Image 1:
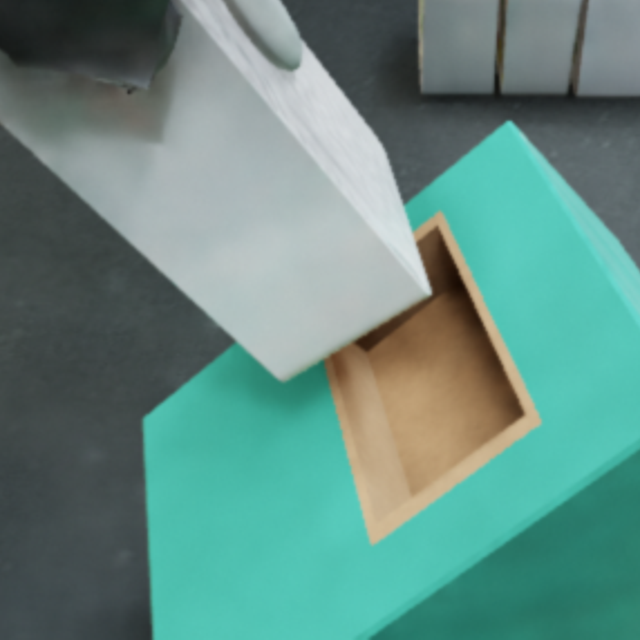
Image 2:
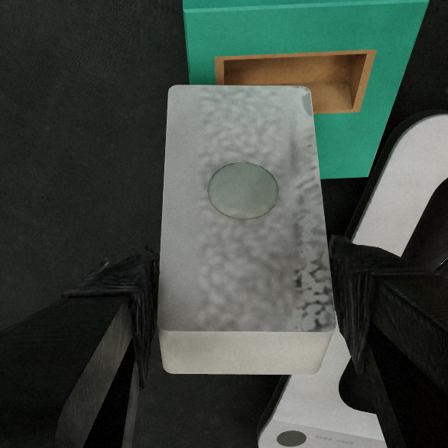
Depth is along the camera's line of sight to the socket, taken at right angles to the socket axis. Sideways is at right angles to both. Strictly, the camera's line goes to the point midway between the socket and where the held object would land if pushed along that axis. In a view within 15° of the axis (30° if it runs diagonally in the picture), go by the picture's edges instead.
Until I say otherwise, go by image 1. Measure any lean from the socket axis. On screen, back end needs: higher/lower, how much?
Lower, 8°
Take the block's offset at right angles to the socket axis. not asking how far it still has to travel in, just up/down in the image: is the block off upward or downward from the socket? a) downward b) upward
b
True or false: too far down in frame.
False
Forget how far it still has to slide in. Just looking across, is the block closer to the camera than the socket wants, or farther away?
farther away
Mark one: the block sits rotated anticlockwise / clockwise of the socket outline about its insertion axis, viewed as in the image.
clockwise
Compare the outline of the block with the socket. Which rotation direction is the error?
Clockwise
